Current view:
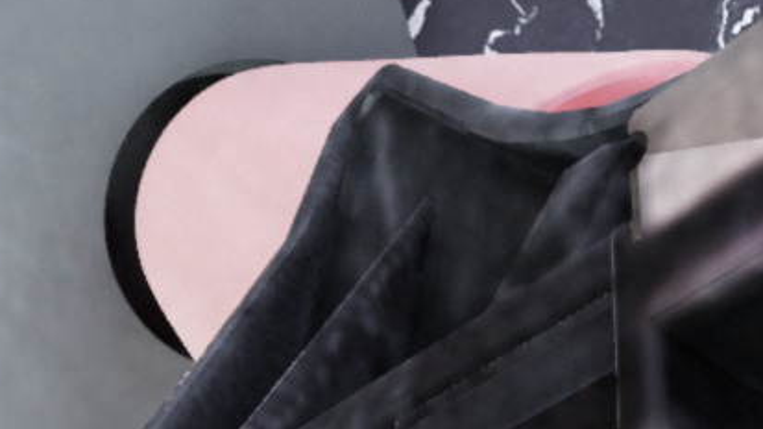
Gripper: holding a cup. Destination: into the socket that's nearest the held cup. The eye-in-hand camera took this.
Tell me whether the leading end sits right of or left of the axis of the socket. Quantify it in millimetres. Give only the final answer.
Right, 0.2 mm

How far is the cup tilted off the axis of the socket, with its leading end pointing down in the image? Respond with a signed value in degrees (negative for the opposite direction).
-13

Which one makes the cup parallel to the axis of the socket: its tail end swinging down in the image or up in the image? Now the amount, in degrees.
Up, 13 deg

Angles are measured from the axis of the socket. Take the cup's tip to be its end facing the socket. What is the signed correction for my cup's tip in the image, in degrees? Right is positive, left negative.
7°

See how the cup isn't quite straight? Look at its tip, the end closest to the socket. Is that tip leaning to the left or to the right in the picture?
Left

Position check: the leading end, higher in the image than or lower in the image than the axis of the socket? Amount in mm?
Higher, 0.5 mm

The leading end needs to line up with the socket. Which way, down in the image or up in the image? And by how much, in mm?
Down, 0.5 mm

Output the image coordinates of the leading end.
(271,207)

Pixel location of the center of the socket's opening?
(258,211)

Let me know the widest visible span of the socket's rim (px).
315 px

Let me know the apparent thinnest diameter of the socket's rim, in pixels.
297 px

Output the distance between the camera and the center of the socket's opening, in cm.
29.7 cm

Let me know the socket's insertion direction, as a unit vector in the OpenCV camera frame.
[-0.32, 0.24, 0.92]

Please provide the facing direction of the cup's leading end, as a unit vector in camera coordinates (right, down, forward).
[-0.43, 0.01, 0.90]

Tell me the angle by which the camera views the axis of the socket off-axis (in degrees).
15 deg

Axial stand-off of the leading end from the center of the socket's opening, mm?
Hard to tell when looking along the axis: about 0 to 19 mm. A side view would settle it.

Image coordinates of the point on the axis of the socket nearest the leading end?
(270,209)

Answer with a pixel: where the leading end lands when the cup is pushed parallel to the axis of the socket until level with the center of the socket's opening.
(259,209)
